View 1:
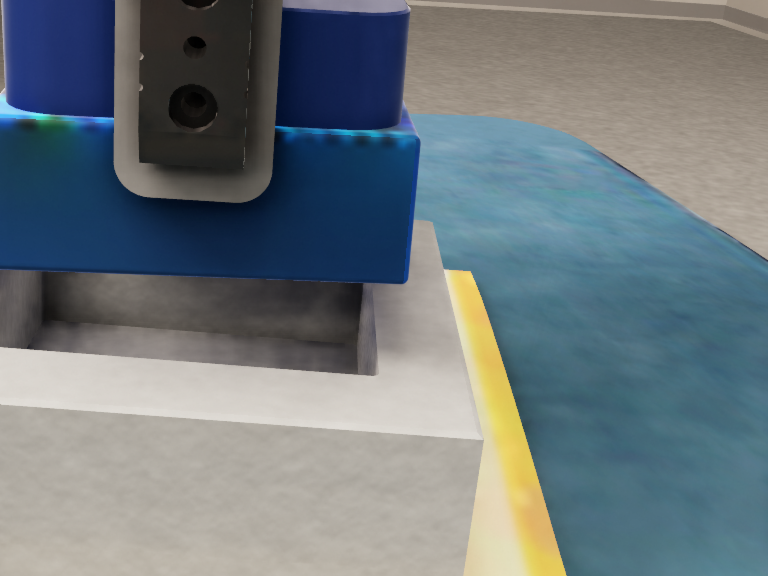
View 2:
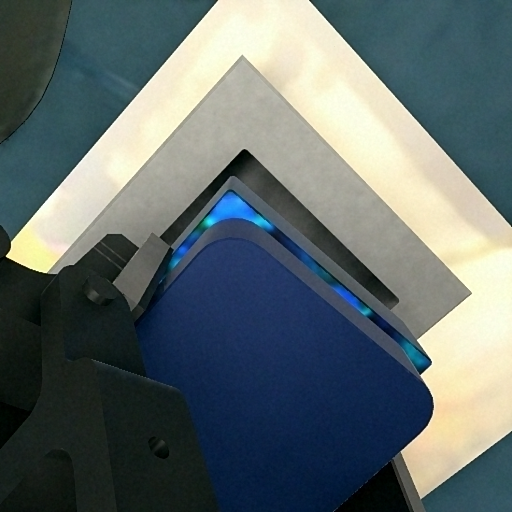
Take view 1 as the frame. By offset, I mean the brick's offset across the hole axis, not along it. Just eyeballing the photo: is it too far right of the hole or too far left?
It's too far right.
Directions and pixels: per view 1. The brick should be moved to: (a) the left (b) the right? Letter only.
a
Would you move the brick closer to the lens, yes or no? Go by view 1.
Yes
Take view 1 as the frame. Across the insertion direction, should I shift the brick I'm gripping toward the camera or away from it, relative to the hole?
I should shift it toward the camera.
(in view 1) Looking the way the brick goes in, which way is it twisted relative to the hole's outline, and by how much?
Counterclockwise, 3.1°
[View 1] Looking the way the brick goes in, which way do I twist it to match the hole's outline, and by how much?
Clockwise, 3.1°
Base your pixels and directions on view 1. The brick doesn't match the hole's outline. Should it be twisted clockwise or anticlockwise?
clockwise
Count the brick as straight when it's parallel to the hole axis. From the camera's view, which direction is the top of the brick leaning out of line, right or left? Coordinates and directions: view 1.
Left
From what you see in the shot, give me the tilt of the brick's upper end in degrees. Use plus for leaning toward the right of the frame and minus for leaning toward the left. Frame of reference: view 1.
-1.6°
